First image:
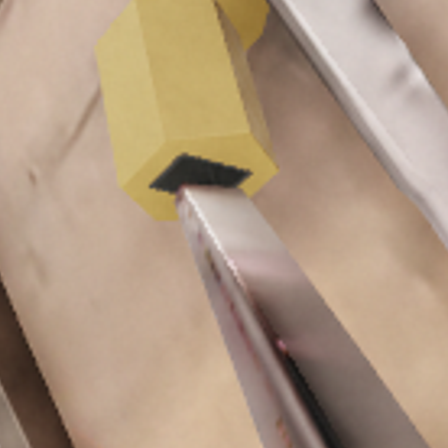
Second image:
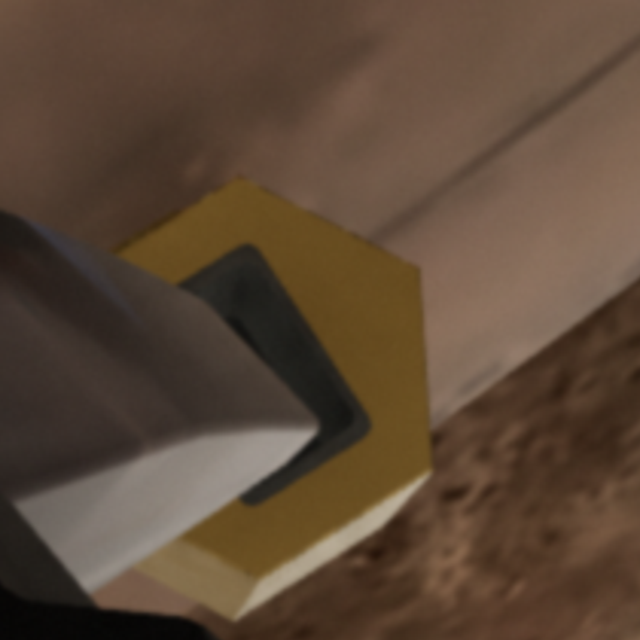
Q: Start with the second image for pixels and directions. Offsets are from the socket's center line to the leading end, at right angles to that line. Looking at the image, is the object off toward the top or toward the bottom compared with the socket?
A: It's off toward the bottom of the image.
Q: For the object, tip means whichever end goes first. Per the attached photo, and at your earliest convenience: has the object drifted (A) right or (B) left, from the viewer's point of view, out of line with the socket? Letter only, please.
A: B
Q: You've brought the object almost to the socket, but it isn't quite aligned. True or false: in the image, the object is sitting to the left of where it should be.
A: True
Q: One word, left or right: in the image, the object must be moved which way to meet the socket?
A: right
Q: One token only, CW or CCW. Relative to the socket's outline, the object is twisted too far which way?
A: CCW
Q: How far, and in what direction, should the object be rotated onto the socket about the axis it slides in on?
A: 11 degrees clockwise
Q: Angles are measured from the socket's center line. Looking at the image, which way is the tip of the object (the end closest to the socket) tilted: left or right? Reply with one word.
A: right
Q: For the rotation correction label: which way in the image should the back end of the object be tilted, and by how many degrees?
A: Right, 13°
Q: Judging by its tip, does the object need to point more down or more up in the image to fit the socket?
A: down
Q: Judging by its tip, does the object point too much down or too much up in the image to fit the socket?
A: up
